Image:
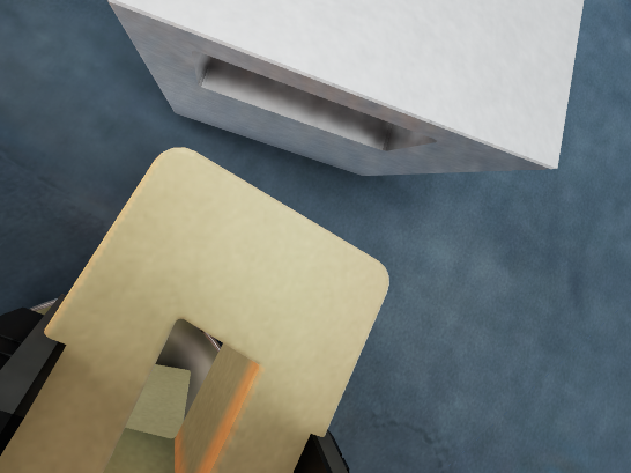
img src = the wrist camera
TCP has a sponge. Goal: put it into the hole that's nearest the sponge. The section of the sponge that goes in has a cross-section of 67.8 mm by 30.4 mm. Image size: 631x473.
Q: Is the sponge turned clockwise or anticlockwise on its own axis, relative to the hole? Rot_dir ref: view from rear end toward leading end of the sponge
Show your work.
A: Across its leading end, its midline runs from (183, 143) to (363, 254)
Matched to the hole, that would run from (183, 144) to (370, 257)
So it's rolled about 8° clockwise
Final answer: Clockwise
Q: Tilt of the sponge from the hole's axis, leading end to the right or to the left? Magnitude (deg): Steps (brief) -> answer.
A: Leading end at (280, 203)
50 mm back along its center line: (177, 381)
If it were straight, that would be at (222, 396)
The difference has a component of 46.8 px to the left
At about 4.0 px/mm, that's 46.8 / 4.0 = 11.7 mm
Its rear end leans asin(11.7 / 50) = 14° that way, so its leading end points to the right
Final answer: 14° right
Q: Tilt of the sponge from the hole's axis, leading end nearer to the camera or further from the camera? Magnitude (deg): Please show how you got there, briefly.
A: If it were straight, the sponge would be seen about 90° from end-on
It's seen about 88° from end-on
Its rear end leans 90 - 88 = 2° nearer to the camera, so its leading end points further from the camera
Final answer: 2° further
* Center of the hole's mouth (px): (308, 111)
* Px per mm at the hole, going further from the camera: 0.9
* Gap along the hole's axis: 29.0 mm
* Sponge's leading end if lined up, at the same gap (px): (280, 203)
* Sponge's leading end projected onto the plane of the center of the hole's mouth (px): (310, 107)
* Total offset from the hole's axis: 4.6 mm
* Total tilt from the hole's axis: 14°
